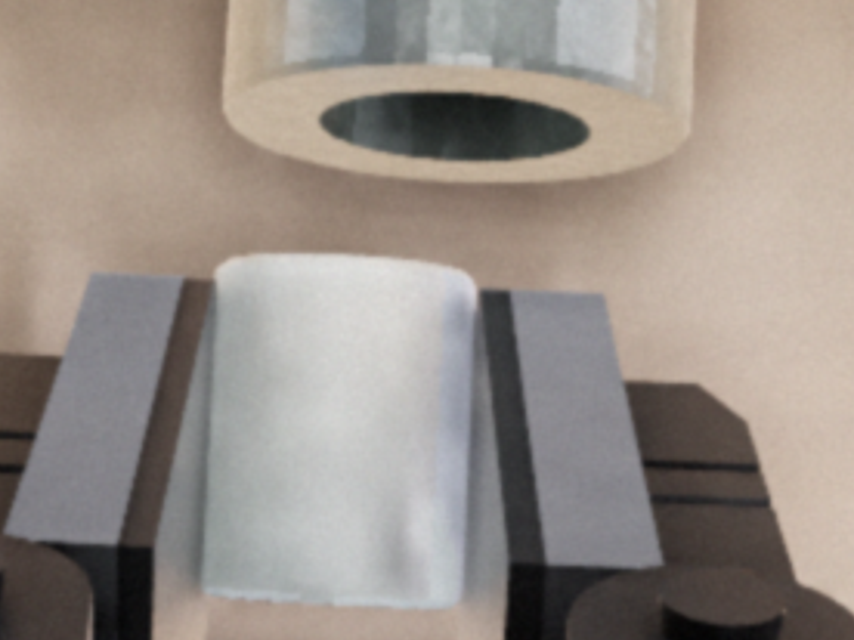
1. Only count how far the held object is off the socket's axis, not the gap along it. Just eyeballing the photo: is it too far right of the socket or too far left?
It's too far left.
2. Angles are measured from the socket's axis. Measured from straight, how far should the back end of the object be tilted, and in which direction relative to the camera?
6°, toward the camera
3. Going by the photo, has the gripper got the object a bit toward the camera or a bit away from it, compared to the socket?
A bit toward the camera, 3.0 mm.
